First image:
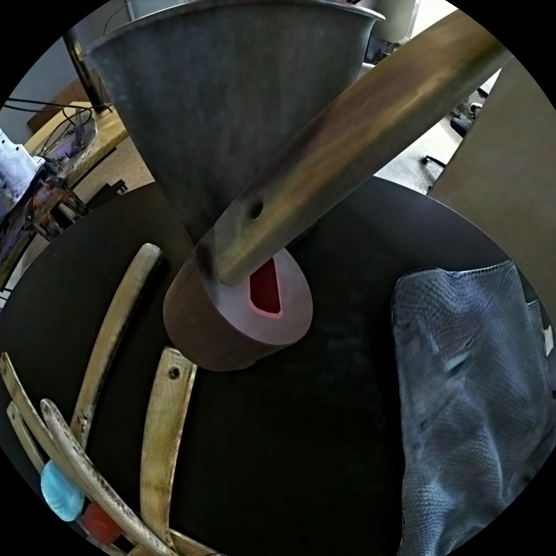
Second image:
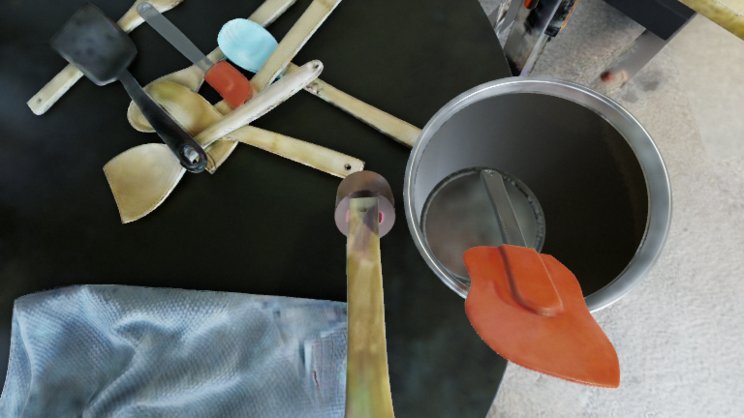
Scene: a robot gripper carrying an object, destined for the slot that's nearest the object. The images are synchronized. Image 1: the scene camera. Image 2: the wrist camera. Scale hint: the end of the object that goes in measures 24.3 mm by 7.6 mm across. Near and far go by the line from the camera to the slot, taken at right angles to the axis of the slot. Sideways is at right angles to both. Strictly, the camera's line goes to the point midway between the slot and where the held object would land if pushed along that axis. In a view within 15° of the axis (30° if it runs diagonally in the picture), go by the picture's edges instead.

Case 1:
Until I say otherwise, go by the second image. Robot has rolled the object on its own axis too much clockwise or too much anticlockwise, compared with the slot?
anticlockwise
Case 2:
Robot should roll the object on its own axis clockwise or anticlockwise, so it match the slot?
clockwise
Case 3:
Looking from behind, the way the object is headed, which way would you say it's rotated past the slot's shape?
Counterclockwise.
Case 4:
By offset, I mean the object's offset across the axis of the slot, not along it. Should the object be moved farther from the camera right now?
Yes
